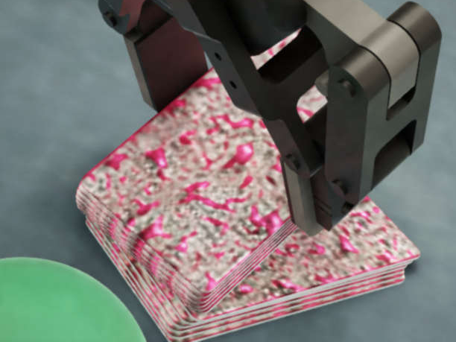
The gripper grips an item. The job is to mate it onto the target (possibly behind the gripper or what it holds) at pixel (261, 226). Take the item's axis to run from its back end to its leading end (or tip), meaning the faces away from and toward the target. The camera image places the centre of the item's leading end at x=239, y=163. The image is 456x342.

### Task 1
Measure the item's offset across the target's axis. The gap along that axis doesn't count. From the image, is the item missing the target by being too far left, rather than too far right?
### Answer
Yes
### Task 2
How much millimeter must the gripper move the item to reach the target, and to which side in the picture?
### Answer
12.1 mm to the right
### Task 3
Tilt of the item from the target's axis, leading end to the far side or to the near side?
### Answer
far side
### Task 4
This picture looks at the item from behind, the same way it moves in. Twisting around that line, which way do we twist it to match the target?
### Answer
Clockwise.
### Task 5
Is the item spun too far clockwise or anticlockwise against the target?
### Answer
anticlockwise
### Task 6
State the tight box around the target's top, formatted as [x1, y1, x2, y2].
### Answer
[92, 146, 426, 325]
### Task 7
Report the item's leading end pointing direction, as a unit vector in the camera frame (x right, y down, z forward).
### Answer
[0.15, 0.54, 0.83]
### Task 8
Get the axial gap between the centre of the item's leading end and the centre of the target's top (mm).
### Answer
21.9
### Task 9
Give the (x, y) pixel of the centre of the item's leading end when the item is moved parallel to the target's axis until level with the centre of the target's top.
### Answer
x=224, y=217
